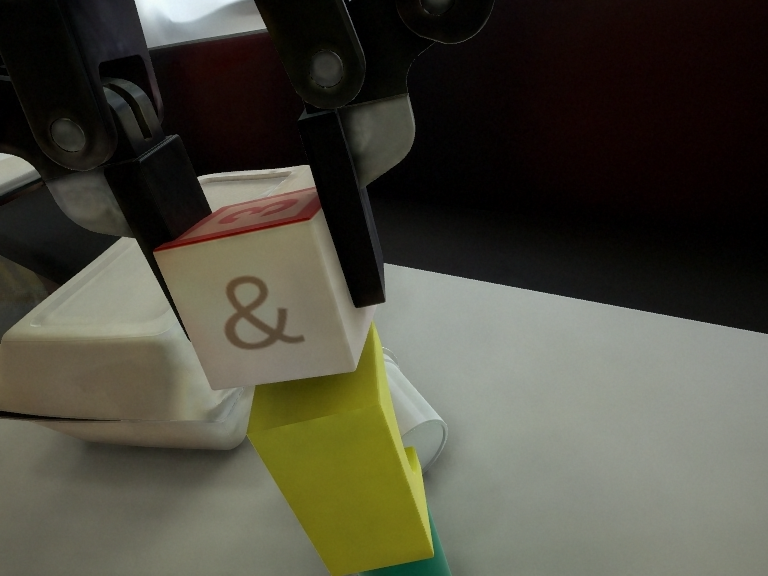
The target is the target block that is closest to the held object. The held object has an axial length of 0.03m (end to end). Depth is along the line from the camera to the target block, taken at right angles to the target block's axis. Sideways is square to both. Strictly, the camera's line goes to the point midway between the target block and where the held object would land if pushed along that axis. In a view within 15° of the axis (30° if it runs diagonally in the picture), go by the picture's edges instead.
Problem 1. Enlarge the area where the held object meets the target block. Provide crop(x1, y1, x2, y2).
crop(60, 110, 440, 490)
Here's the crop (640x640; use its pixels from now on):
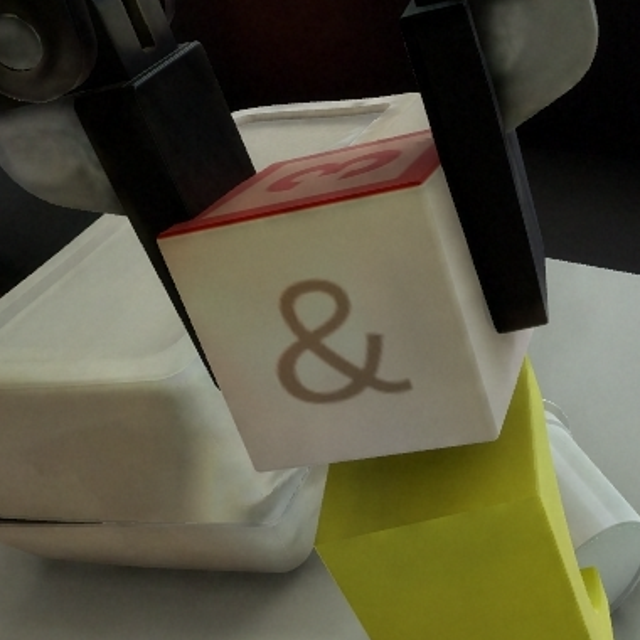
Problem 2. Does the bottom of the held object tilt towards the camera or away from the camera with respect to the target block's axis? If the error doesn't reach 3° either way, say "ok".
towards
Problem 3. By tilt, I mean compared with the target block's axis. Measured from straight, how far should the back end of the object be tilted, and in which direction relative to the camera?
12°, toward the camera
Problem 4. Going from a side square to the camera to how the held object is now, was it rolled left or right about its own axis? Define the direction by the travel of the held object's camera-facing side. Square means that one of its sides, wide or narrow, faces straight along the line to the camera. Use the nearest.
left
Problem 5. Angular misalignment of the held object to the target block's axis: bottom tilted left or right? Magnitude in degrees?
left, 4°
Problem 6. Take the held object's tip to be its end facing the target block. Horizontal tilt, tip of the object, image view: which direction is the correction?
Right
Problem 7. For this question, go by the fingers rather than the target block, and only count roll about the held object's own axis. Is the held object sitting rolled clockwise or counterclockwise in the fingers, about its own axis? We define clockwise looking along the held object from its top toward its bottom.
clockwise
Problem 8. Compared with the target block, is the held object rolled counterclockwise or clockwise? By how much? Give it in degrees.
clockwise, 9°
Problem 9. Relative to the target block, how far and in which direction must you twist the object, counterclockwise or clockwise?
Twist it 9° counterclockwise.
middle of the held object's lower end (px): [409, 393]
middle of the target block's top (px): [429, 438]
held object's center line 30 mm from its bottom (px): [334, 171]
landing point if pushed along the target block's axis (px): [428, 437]
